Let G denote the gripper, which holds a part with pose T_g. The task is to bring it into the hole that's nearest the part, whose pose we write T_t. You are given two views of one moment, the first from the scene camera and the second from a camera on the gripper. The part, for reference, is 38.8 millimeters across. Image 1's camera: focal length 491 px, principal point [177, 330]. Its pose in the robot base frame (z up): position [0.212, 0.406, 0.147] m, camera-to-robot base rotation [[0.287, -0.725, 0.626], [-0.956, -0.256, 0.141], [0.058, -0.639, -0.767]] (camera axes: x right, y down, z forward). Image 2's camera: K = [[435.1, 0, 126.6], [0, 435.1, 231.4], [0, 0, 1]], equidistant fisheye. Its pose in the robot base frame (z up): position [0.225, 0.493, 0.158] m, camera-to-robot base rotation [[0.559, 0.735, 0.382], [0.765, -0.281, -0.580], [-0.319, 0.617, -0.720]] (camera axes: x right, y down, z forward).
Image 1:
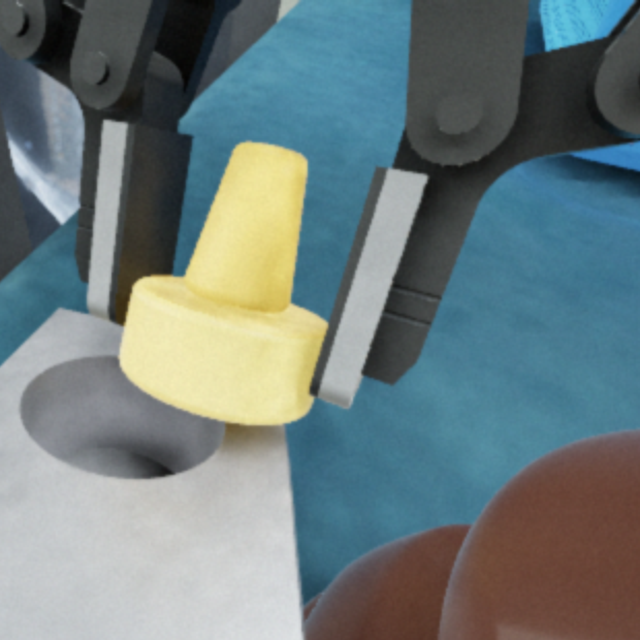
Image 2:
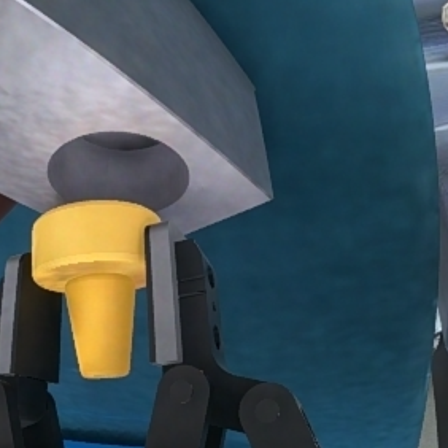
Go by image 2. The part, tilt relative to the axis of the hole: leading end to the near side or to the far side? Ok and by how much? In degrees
near side, 8 deg
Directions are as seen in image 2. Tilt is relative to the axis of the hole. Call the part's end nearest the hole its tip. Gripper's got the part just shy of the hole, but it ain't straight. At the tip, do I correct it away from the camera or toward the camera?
Away
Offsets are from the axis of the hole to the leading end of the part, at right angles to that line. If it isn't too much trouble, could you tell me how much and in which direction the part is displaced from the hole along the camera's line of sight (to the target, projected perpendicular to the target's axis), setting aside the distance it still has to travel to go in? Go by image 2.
16.3 mm away from the camera
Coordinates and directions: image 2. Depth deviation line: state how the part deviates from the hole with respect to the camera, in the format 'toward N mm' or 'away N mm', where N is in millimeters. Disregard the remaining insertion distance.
away 16.3 mm
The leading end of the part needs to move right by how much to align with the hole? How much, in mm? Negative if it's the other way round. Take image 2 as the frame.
4.9
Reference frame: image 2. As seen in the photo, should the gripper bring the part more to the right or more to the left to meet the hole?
It should bring it more to the right.
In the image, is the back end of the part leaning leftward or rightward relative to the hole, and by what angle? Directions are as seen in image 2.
Rightward, 7°
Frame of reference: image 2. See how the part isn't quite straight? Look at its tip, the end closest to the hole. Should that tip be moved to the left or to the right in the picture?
Right
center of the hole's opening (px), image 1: [125, 406]
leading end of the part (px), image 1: [213, 381]
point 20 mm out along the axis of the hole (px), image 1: [140, 314]
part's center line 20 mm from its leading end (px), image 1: [237, 285]
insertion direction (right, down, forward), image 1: [-0.18, 0.89, 0.42]
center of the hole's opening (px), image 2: [117, 179]
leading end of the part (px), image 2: [96, 225]
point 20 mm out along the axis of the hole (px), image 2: [113, 243]
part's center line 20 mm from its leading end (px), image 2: [100, 290]
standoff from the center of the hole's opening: 6.0 mm
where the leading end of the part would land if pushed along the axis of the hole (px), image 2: [98, 208]
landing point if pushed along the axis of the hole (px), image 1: [207, 406]
